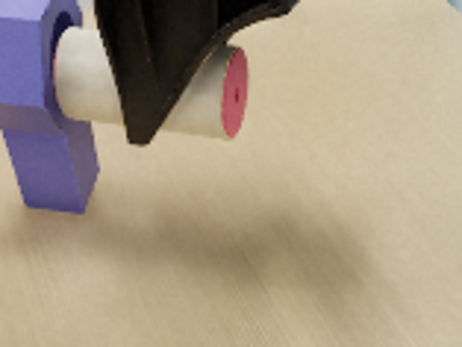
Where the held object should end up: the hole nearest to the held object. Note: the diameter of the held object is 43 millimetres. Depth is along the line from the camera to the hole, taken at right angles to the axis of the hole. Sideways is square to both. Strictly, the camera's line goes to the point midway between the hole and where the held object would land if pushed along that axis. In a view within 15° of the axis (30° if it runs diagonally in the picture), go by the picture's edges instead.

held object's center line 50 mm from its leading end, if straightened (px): [153, 82]
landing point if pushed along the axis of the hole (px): [65, 73]
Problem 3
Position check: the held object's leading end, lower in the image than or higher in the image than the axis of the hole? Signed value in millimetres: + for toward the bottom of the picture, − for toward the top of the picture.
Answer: 6.7
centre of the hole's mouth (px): [64, 59]
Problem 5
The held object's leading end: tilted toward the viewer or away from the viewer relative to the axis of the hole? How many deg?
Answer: away, 6°
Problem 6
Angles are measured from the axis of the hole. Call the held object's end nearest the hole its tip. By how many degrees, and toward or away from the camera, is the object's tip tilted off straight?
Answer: 6 degrees, away from the camera.
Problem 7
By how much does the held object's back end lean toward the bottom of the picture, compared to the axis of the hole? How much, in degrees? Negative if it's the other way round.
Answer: 1
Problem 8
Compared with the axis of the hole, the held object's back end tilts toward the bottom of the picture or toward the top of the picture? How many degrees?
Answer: down, 1°
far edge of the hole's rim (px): [77, 60]
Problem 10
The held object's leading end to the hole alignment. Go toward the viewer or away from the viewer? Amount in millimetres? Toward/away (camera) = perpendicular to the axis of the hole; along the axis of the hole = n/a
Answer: Unclear from this view: probably between 12.0 mm toward and 8.0 mm away. I'd look again from closer, or from another side.
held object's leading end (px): [69, 73]
